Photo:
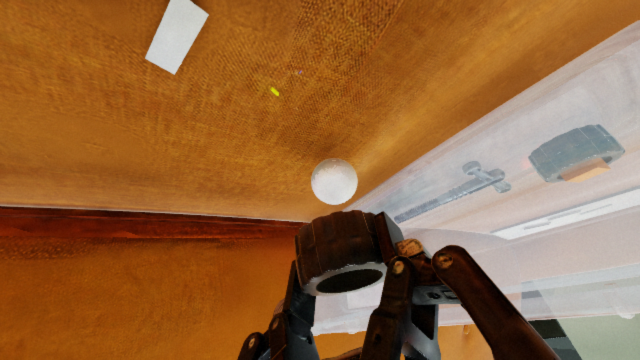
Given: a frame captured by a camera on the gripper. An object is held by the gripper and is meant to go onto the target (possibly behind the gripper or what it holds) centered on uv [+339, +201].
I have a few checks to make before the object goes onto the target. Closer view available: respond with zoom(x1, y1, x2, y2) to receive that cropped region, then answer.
zoom(280, 160, 420, 300)
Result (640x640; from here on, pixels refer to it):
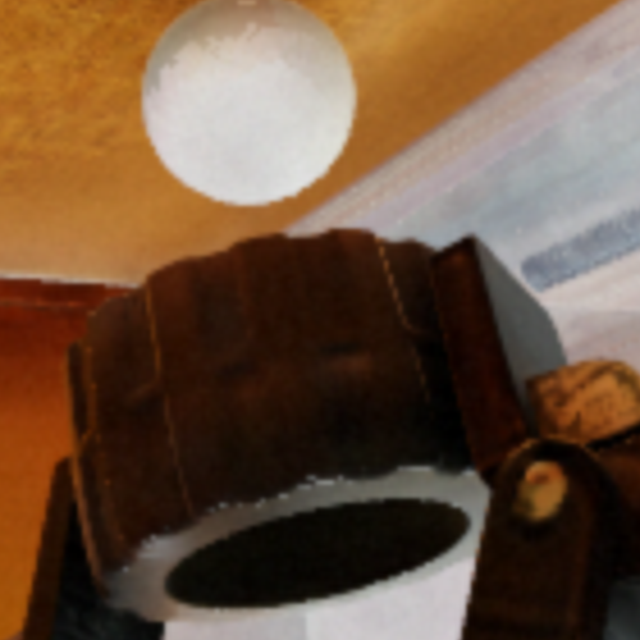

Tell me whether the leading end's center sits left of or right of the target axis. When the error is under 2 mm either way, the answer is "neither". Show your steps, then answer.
Leading end at (266, 339), target at (271, 189)
Gap along the axis ≈ 25.2 mm
Pushed straight on, it lands at (230, 190)
Its miss has a component of 40.0 px left
Scale that way ≈ 6.14 px/mm
Offset = 40.0 / 6.14 = 6.5 mm
Answer: left

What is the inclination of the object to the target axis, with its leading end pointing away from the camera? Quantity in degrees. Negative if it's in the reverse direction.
8

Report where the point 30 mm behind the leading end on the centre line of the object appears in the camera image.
(315, 546)

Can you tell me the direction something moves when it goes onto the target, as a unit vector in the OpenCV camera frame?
[-0.19, -0.83, 0.52]

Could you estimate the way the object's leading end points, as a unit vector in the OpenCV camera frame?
[-0.16, -0.75, 0.64]

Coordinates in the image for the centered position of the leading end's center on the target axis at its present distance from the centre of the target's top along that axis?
(310, 335)
